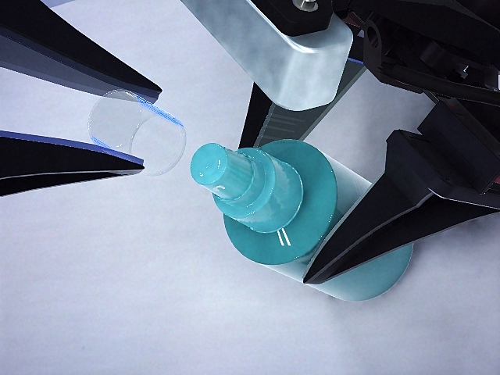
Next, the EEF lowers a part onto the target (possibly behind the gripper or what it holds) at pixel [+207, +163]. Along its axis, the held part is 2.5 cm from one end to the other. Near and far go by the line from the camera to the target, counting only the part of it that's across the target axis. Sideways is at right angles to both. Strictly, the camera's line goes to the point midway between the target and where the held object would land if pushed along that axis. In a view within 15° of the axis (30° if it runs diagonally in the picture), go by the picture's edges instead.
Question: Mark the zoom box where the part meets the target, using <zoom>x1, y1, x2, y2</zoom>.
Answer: <zoom>50, 80, 230, 260</zoom>
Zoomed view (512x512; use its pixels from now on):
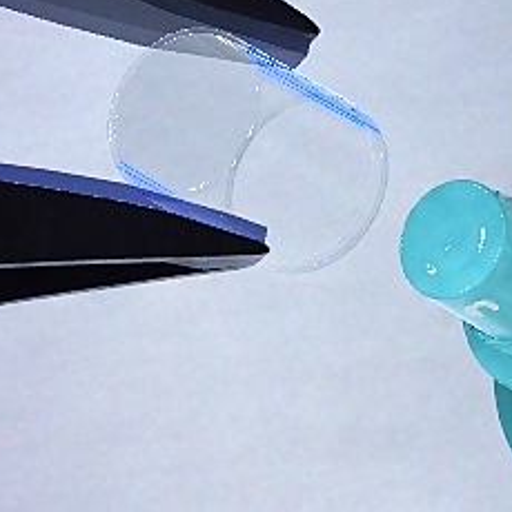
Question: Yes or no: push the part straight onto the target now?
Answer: No. Tilt the part's back end 3° away from the viewer, pivoting on its leading end. Move the part 2.3 mm toward the top of the picture and 1.9 mm toward the viewer. Then slide it straight on.
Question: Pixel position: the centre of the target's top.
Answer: [449, 237]
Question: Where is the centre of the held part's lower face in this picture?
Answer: [307, 184]
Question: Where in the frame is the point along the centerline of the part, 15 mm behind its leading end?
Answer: [233, 142]
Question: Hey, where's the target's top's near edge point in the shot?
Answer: [495, 262]
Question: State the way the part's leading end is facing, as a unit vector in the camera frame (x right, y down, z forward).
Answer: [0.46, 0.27, 0.85]
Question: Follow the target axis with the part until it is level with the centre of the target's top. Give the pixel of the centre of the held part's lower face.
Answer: [428, 249]
